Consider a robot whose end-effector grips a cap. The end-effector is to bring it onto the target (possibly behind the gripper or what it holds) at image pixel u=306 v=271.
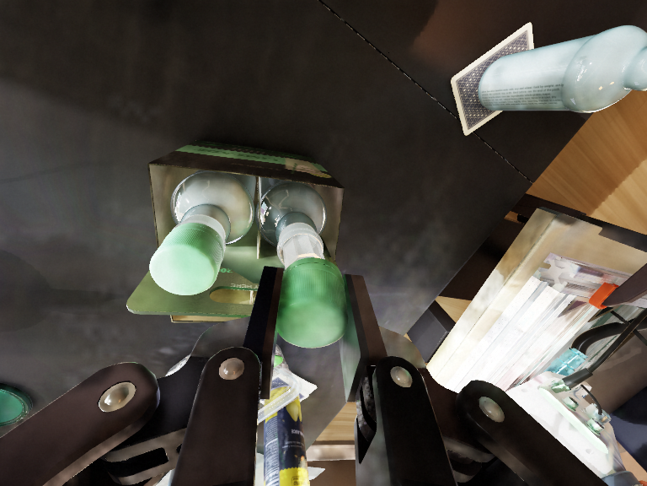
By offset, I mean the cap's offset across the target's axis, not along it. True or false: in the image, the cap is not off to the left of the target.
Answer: True
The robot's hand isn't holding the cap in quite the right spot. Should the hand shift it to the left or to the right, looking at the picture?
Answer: It should shift it to the left.
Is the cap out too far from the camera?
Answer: No
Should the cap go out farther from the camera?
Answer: Yes
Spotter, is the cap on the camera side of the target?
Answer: Yes
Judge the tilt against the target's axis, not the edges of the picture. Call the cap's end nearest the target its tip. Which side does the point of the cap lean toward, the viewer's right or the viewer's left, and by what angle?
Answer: The viewer's right, 11°
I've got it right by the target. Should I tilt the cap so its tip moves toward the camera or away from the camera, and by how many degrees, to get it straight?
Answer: Tip away from the camera, 3°
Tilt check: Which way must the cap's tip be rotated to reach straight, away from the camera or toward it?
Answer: The tip must be rotated 3° away from the camera.
